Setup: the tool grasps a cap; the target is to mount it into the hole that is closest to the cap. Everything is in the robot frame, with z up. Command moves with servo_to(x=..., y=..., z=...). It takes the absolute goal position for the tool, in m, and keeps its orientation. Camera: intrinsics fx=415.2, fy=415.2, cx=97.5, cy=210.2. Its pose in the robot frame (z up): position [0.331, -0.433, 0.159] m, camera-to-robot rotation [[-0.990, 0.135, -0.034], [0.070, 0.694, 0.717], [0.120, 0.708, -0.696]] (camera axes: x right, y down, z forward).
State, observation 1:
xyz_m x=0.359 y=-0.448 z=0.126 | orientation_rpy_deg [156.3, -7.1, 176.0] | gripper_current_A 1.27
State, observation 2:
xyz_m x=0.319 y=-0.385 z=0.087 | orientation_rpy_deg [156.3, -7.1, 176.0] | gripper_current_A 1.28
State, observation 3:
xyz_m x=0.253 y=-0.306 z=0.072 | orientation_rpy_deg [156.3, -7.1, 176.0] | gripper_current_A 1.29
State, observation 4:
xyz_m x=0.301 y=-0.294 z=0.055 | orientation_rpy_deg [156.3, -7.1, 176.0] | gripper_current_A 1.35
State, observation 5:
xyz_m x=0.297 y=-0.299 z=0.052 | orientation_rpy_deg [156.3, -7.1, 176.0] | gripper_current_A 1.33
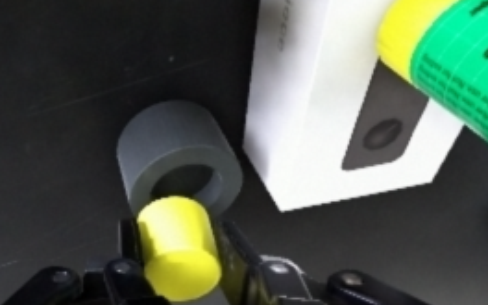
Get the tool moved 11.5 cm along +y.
servo_to(x=0.297, y=-0.184, z=0.052)

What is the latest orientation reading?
[156.3, -7.1, 176.0]

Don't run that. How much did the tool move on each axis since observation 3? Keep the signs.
x=0.044 y=0.007 z=-0.020
